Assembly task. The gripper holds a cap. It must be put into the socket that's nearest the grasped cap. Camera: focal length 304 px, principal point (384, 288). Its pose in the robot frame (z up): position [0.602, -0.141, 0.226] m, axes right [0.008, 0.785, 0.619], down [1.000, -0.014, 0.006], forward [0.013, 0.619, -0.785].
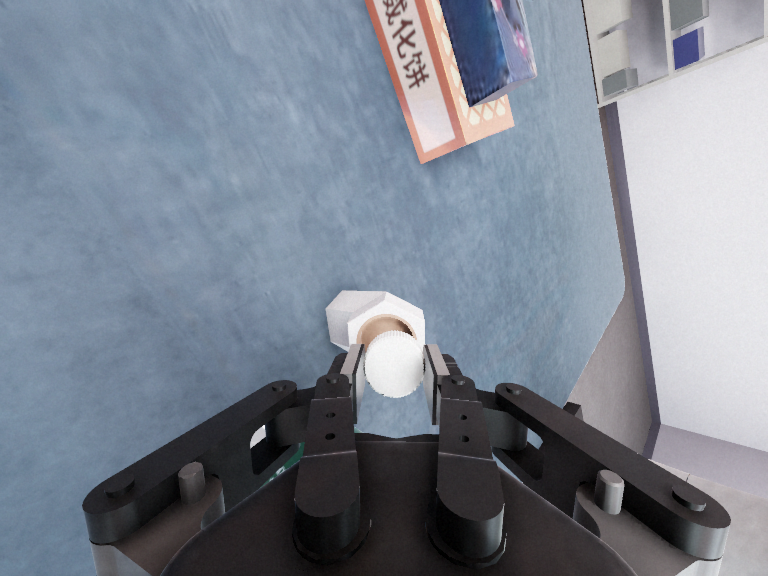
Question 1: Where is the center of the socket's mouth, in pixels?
(386, 343)
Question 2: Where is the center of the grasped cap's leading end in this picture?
(394, 359)
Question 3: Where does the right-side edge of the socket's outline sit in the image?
(413, 346)
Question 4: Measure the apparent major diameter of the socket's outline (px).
55 px
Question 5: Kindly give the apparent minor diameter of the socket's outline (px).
51 px
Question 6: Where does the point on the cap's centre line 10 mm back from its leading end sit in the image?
(394, 365)
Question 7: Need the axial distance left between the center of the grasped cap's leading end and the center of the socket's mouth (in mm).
23.4 mm
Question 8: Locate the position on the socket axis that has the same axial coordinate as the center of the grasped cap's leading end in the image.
(384, 360)
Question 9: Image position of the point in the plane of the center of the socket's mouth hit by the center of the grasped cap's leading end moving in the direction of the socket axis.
(395, 342)
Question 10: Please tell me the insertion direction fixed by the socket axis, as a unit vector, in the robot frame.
[-0.20, 0.66, -0.73]
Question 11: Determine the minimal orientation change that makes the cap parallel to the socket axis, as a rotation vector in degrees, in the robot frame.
[1, 8, 7]
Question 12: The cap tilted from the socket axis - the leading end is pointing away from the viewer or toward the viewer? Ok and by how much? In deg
away, 10°
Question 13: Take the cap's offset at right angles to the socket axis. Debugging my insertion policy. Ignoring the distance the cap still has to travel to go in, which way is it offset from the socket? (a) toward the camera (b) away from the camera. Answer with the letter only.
a
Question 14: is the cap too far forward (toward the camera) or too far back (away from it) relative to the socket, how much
too far forward, 1.1 mm
